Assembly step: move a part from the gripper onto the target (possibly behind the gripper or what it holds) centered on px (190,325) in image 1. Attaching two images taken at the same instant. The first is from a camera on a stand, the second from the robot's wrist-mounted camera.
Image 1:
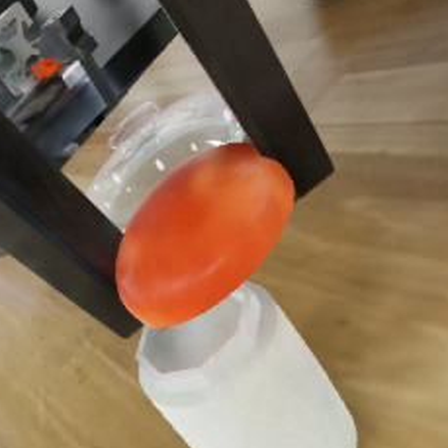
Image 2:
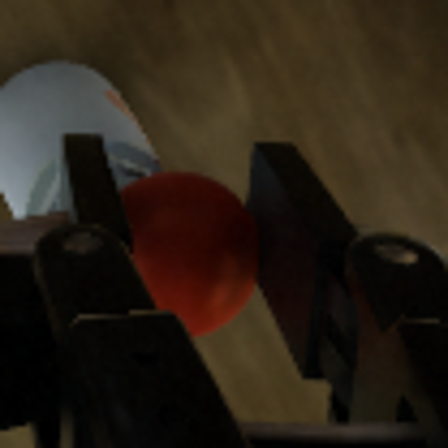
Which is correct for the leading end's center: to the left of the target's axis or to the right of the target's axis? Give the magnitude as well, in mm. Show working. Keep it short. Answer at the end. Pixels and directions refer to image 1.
Leading end at (206, 249), target at (190, 325)
Gap along the axis ≈ 11.4 mm
Pushed straight on, it lands at (237, 299)
Its miss has a component of 53.8 px to the right
Scale that way ≈ 5.96 px/mm
Offset = 53.8 / 5.96 = 9.0 mm
Final answer: right, 9.0 mm
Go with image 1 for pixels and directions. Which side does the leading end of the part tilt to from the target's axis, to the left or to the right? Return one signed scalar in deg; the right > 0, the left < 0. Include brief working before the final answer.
Leading end at (206, 249)
10 mm back along its center line: (163, 198)
If it were straight, that would be at (172, 194)
The difference has a component of 9.4 px to the left
At about 7.65 px/mm, that's 9.4 / 7.65 = 1.2 mm
Its rear end leans asin(1.2 / 10) = 7° that way, so its leading end points to the right
Final answer: 7
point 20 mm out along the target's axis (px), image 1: (123, 239)
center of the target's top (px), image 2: (106, 221)
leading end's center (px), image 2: (173, 250)
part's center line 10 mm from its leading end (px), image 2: (184, 273)
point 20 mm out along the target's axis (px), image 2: (135, 274)
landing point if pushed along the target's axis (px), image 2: (154, 221)
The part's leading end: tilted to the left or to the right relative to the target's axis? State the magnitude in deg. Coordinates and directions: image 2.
right, 8°
